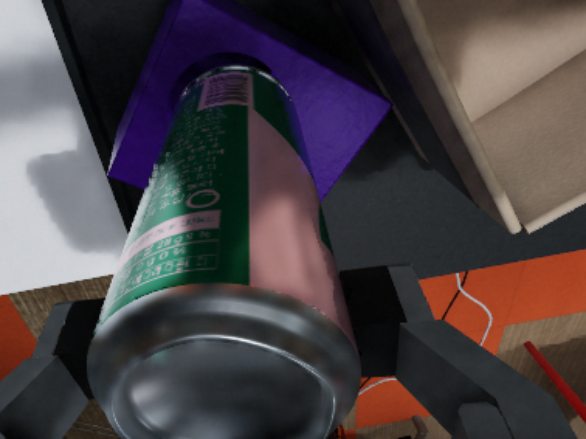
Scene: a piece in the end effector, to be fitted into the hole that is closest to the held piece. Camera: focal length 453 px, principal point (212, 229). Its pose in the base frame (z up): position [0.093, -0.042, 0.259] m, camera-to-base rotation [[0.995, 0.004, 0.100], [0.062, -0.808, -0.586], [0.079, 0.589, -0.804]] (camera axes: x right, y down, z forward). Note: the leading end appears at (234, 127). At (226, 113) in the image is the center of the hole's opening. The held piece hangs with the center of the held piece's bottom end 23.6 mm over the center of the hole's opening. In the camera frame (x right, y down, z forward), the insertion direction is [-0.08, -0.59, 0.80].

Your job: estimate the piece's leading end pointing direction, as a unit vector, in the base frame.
[0.14, -0.01, -0.99]

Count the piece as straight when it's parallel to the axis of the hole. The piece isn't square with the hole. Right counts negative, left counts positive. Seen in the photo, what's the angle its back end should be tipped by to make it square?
-7°

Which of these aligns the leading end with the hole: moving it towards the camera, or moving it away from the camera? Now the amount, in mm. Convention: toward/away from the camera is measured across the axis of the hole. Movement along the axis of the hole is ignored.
3 mm away

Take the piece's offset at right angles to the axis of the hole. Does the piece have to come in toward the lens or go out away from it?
out

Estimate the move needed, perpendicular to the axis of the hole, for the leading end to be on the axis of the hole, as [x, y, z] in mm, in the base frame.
[-0.8, -3.6, 0.0]

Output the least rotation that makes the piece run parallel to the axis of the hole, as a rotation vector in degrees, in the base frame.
[1, 8, 0]

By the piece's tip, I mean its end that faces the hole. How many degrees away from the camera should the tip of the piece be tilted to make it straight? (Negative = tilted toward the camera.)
-3°

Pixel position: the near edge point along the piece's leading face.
(218, 65)

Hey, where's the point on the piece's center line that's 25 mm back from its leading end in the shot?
(233, 153)

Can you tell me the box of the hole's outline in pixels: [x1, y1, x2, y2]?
[167, 52, 285, 166]

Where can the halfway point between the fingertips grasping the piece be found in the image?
(228, 297)

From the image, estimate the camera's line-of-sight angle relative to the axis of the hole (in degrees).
23

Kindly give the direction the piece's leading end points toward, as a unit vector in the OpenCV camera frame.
[0.06, -0.57, 0.82]

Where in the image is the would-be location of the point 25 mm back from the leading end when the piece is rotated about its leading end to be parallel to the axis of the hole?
(242, 154)

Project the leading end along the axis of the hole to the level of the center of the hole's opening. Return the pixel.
(228, 106)
